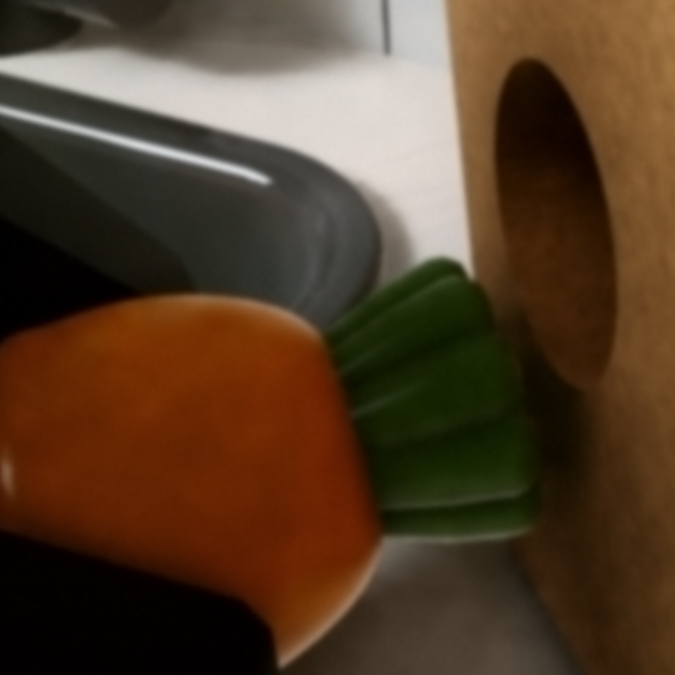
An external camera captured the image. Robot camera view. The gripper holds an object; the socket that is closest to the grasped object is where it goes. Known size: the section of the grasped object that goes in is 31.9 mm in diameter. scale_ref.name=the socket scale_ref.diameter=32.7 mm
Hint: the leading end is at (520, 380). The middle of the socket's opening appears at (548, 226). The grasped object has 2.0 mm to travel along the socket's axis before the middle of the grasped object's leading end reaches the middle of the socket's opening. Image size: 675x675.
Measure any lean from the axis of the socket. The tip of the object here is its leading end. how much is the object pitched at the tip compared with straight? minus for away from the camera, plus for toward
+1.7°

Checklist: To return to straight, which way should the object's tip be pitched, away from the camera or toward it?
The tip should be pitched 1.7° away from the camera.

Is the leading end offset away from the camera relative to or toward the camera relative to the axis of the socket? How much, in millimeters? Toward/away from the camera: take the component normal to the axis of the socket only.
Away, 14.6 mm

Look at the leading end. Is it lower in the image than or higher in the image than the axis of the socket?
Lower

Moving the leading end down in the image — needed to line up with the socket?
No
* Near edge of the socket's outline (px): (606, 199)
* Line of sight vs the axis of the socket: 71.7°
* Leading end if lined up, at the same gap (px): (528, 229)
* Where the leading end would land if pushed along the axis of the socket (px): (537, 376)
